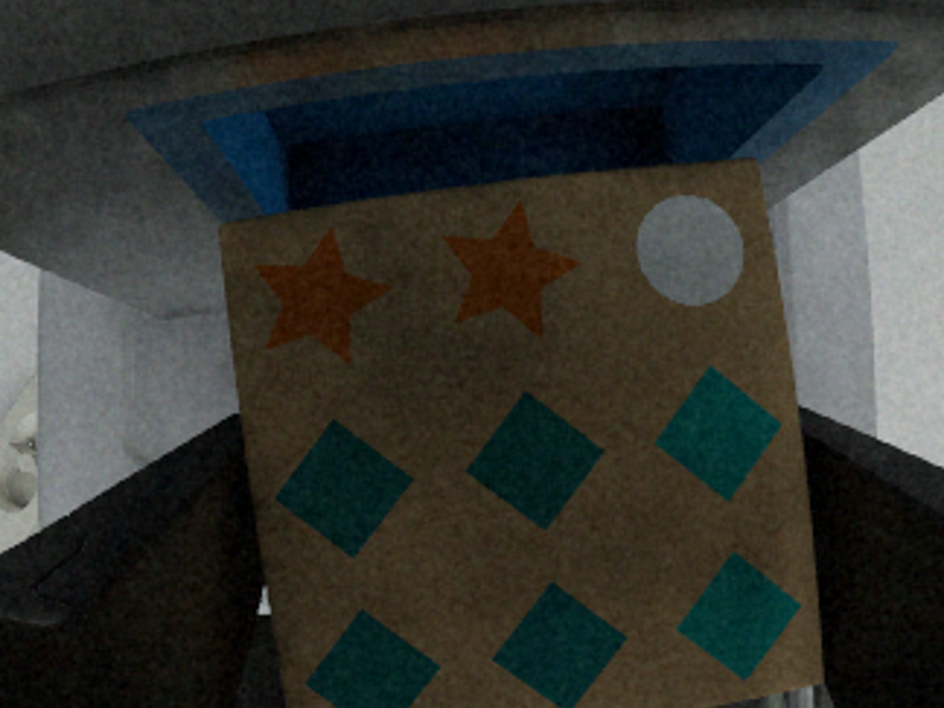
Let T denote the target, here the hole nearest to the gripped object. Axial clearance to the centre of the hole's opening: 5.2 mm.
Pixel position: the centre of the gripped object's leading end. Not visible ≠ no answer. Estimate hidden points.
x=480, y=235

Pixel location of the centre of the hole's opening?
x=502, y=170

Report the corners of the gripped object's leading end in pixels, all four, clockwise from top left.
x=214, y=214, x=761, y=151, x=641, y=254, x=295, y=298

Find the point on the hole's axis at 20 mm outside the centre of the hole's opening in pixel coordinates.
x=525, y=332

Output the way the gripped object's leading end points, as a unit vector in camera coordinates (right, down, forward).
[-0.13, -0.99, -0.02]

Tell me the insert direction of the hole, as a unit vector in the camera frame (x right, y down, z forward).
[-0.13, -0.99, -0.02]

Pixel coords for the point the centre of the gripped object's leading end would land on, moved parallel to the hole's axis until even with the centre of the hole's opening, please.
x=474, y=197

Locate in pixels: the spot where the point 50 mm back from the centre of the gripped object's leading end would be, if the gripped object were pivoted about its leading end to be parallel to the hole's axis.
x=529, y=610

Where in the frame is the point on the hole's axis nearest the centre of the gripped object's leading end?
x=508, y=211

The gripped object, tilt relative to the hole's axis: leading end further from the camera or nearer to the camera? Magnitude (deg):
0 degrees

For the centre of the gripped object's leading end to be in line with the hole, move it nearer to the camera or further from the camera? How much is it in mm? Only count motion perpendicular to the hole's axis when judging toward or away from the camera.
nearer, 11.5 mm

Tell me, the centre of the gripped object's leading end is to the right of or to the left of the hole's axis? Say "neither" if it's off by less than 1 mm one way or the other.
left

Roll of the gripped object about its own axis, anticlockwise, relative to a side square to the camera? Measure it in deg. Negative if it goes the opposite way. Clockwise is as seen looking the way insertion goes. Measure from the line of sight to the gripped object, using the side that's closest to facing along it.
-5

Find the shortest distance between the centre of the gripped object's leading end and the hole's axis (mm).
12.1 mm
